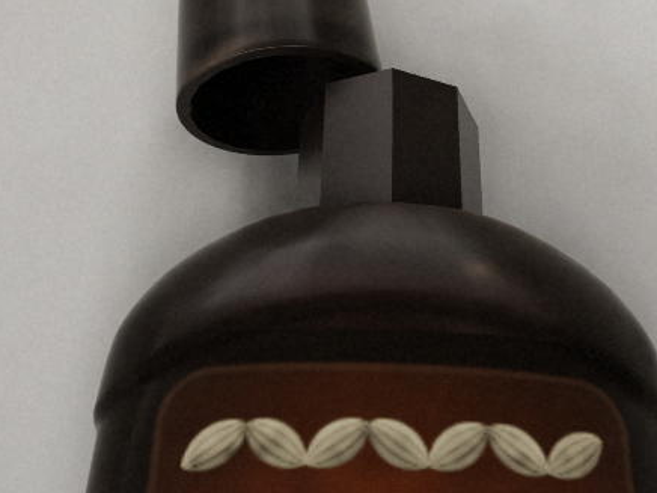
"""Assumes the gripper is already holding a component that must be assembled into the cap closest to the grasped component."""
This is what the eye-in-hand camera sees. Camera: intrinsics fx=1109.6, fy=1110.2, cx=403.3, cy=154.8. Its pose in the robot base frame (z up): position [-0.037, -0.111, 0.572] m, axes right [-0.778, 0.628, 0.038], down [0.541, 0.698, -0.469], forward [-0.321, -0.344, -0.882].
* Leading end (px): (389, 124)
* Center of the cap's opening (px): (283, 105)
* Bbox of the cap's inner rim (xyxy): [190, 55, 373, 149]
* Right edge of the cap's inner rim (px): (374, 94)
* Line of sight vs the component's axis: 53°
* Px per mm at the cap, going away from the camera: 3.4
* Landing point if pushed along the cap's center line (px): (385, 94)

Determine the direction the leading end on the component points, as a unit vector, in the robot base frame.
[-0.63, -0.77, -0.13]

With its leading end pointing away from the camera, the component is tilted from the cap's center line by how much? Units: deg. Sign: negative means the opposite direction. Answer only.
8

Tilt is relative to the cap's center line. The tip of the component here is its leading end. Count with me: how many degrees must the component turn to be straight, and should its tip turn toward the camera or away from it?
8 degrees, toward the camera.

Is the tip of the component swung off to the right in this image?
Yes.

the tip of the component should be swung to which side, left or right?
left

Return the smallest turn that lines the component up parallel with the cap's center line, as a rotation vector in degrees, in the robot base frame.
[-6, 4, 8]

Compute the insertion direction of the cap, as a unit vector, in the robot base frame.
[-0.52, -0.85, 0.00]
